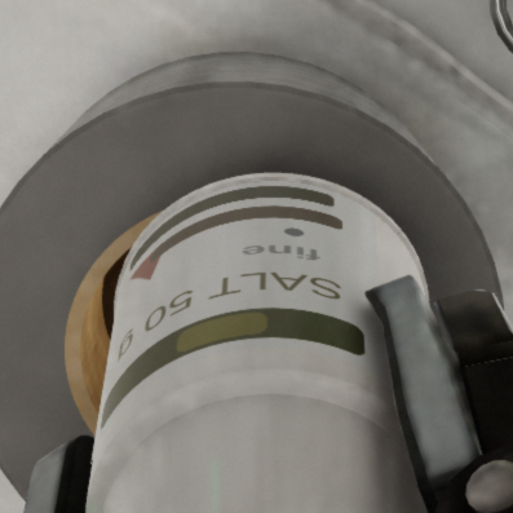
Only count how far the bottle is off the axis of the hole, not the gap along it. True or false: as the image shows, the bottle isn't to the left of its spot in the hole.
True
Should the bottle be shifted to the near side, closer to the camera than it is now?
No
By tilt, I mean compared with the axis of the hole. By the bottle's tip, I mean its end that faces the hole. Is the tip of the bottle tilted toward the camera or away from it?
toward
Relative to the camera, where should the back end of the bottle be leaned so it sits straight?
Toward the camera
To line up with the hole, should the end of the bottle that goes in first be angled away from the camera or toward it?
away
